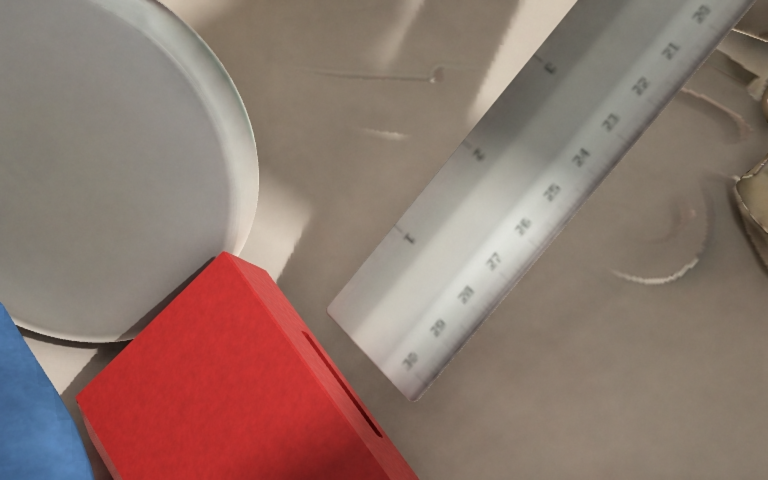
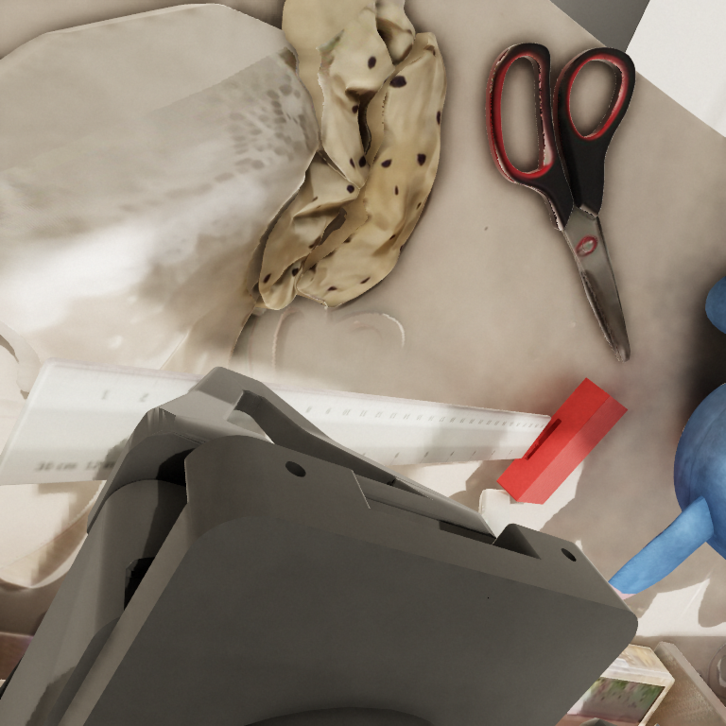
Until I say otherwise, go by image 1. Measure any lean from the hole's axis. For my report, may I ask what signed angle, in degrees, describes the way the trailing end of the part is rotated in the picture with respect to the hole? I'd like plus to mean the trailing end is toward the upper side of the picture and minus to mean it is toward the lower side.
+7°

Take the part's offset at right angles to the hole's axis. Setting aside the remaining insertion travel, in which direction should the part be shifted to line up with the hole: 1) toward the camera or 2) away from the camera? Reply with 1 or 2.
1
